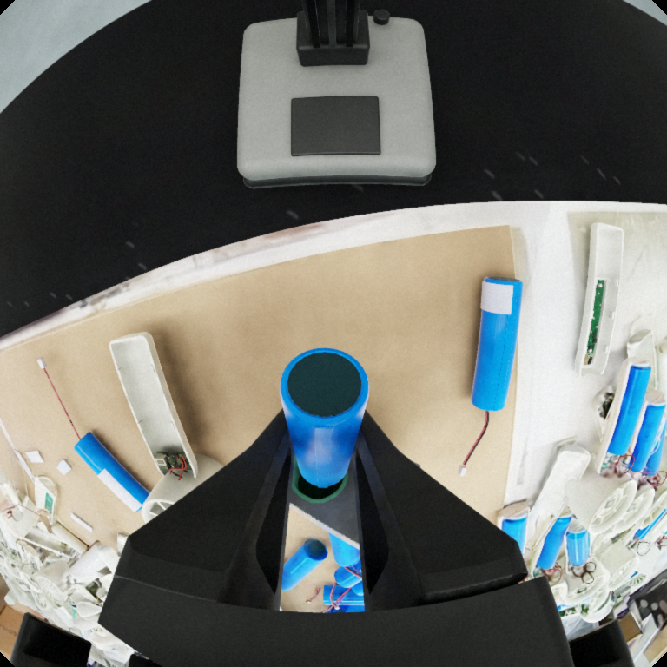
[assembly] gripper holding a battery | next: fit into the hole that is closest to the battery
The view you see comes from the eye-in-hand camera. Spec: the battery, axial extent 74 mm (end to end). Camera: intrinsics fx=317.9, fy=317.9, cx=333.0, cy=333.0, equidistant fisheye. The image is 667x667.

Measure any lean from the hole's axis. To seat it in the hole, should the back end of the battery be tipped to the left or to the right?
left
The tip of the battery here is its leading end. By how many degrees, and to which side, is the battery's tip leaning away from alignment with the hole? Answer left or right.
3.0 degrees, left
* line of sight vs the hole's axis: 15.9°
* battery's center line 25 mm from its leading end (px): (323, 447)
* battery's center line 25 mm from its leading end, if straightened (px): (319, 445)
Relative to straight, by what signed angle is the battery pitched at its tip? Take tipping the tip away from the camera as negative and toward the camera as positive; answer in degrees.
-2.7°
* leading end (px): (323, 464)
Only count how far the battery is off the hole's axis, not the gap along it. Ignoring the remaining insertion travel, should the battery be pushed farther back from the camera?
No.
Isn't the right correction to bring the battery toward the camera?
Yes
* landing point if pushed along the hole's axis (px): (323, 465)
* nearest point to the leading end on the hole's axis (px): (317, 472)
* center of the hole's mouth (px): (317, 473)
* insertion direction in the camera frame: [0.03, 0.65, 0.76]
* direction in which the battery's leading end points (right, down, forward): [-0.03, 0.62, 0.78]
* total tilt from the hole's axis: 4.1°
